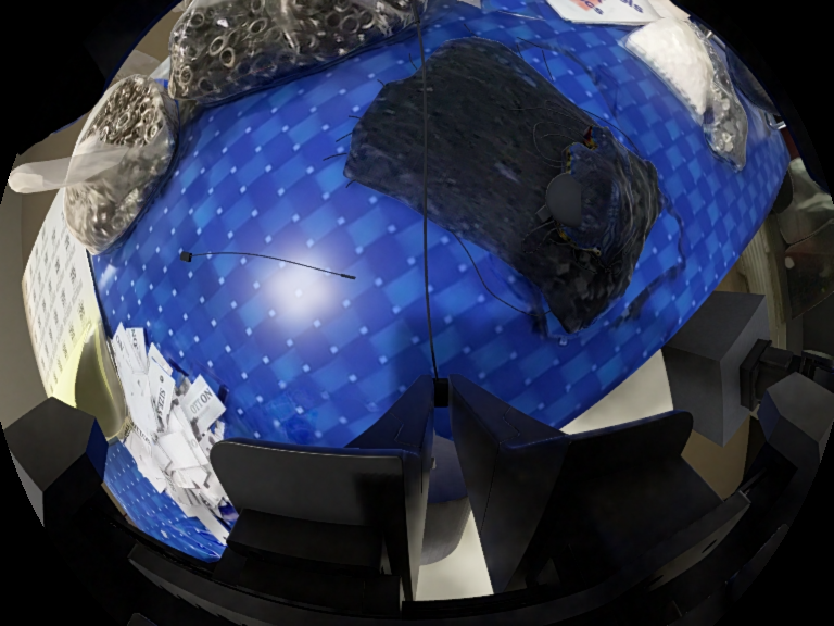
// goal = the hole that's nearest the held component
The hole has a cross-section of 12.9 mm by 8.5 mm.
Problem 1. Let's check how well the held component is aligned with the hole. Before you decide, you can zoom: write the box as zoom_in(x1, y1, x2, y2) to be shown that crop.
zoom_in(340, 290, 560, 510)
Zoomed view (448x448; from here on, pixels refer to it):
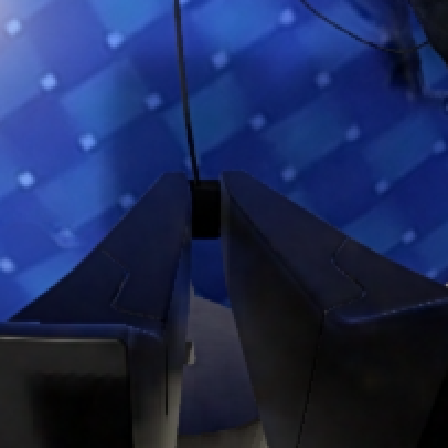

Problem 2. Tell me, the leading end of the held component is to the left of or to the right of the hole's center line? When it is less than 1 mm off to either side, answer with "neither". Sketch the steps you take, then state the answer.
Leading end at (202, 235), hole at (162, 349)
Gap along the axis ≈ 26.2 mm
Pushed straight in, it lands at (178, 351)
Its miss has a component of 16.4 px to the right
Scale that way ≈ 5.05 px/mm
Offset = 16.4 / 5.05 = 3.2 mm
Answer: Right

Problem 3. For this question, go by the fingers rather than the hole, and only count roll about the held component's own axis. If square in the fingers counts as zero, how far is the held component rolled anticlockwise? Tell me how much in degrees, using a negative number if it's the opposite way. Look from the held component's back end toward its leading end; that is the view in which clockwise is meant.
-5

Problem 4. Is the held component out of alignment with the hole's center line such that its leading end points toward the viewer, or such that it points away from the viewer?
Away

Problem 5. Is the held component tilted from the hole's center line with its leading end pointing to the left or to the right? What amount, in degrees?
Right, 8°

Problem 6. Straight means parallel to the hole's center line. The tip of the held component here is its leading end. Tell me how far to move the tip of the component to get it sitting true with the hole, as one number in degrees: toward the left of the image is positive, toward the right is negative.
8°
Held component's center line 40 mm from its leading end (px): (205, 22)
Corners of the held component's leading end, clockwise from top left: (183, 229), (221, 230), (221, 240), (182, 239)
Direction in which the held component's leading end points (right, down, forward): [0.02, 0.95, 0.32]
